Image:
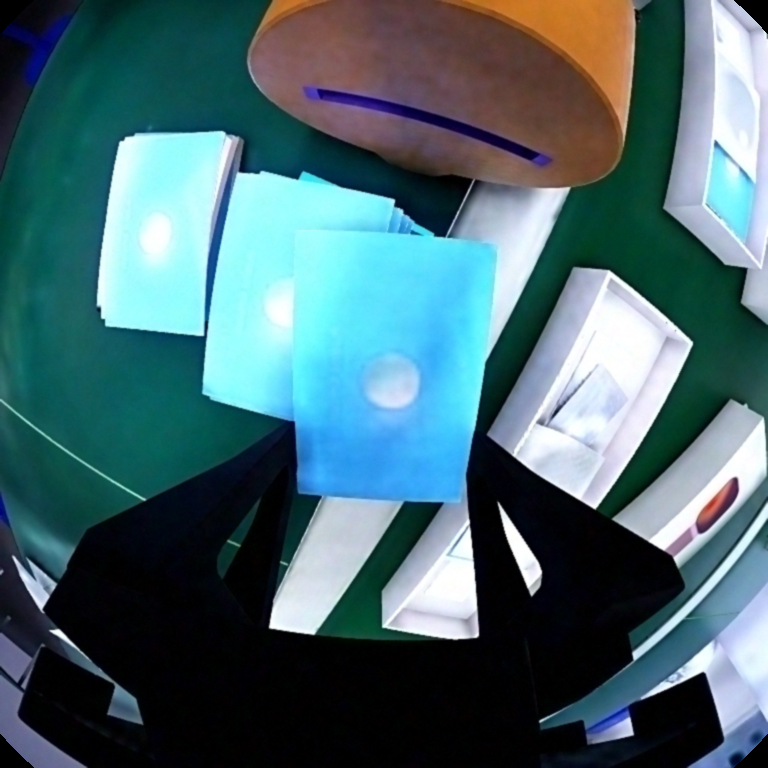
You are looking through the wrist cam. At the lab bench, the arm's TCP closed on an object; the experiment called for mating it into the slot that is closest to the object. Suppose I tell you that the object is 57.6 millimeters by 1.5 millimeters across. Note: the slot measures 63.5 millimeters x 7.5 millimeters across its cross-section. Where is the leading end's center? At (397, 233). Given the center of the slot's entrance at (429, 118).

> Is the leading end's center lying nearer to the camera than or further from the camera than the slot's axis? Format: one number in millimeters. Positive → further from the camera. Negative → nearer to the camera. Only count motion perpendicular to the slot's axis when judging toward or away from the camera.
4.5

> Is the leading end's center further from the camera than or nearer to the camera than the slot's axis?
further

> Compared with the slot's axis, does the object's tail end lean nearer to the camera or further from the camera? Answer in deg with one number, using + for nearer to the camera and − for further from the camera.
1

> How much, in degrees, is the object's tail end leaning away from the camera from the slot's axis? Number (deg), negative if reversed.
-1

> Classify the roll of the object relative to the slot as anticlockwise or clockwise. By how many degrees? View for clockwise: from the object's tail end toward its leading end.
1° anticlockwise

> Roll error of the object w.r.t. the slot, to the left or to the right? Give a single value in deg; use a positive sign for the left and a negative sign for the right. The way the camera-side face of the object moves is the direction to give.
1

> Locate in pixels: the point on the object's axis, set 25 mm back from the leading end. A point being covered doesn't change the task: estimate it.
(392, 320)

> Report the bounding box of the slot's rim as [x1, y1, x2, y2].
[316, 88, 541, 160]

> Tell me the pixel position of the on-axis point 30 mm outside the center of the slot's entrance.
(400, 214)

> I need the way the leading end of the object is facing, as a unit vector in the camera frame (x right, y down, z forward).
[0.06, -0.95, -0.31]

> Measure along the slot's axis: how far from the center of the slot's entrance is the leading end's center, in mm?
34.8 mm

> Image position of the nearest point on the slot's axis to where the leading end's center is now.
(396, 231)

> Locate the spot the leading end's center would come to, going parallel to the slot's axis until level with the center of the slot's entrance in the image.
(430, 124)

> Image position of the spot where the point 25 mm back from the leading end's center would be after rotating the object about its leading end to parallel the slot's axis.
(374, 317)

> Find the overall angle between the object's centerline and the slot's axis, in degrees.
12
